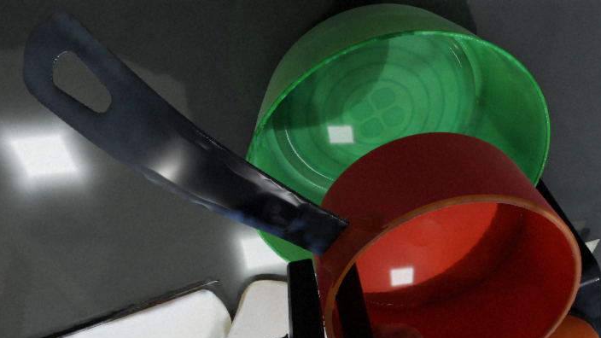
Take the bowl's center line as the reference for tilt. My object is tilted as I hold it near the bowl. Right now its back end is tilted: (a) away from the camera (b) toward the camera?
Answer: b

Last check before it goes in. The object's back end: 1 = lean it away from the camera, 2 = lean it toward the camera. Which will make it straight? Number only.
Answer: 1

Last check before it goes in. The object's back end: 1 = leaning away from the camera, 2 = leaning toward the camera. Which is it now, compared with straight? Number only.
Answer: 2

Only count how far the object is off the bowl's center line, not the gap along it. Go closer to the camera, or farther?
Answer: Farther.

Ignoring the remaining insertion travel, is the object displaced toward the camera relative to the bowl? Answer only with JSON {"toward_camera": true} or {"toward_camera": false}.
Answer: {"toward_camera": true}

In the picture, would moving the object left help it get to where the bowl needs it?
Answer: No

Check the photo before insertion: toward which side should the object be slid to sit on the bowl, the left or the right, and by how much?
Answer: The right, 1.8 mm

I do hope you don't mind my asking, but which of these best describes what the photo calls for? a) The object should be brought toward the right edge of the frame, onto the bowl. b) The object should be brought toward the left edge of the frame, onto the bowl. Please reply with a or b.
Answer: a
